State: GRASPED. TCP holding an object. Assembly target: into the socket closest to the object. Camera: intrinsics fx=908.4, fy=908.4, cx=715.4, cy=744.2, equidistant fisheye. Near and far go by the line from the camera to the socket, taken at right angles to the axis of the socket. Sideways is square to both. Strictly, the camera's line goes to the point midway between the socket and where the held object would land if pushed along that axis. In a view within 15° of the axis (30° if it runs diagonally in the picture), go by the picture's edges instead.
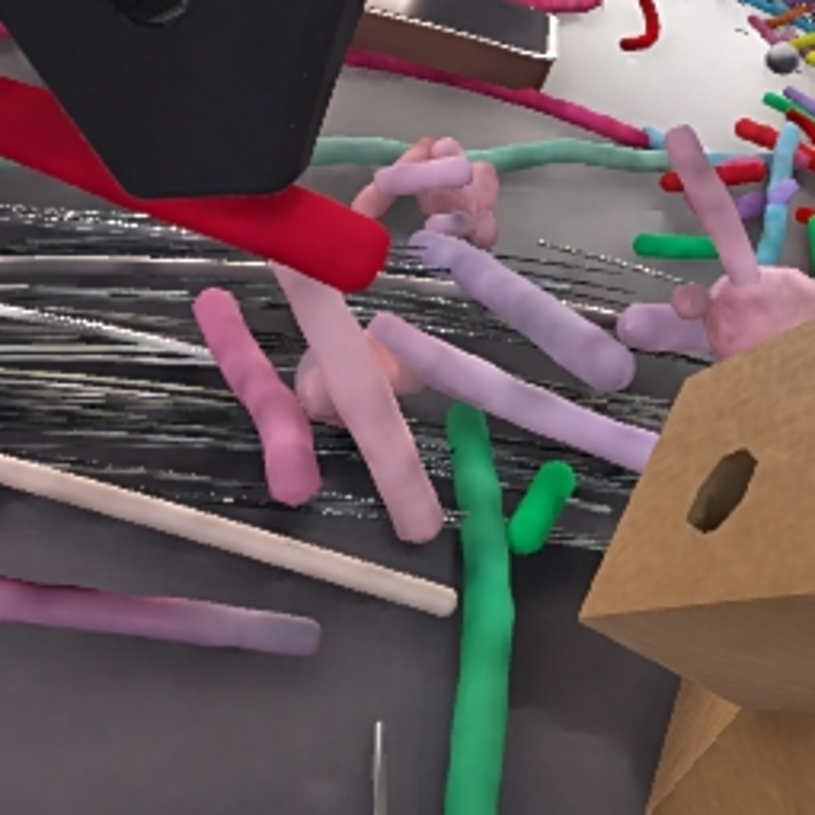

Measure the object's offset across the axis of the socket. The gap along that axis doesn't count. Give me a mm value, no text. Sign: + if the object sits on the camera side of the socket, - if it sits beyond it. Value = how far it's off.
-2
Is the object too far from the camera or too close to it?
Too far from the camera, by 2 mm.
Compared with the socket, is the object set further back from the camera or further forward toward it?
Further back
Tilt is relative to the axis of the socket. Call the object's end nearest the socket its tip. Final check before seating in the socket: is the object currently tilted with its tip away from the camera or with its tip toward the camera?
It is tilted with its tip 2° toward the camera.
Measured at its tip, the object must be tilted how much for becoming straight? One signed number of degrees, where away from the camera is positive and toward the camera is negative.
+2°
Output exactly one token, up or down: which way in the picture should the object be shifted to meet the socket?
down
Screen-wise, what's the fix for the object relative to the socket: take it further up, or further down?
Take it further down on the screen.
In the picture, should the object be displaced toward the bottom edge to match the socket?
Yes
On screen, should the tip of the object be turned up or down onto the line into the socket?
down
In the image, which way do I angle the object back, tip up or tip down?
Tip down
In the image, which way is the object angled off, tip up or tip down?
Tip up
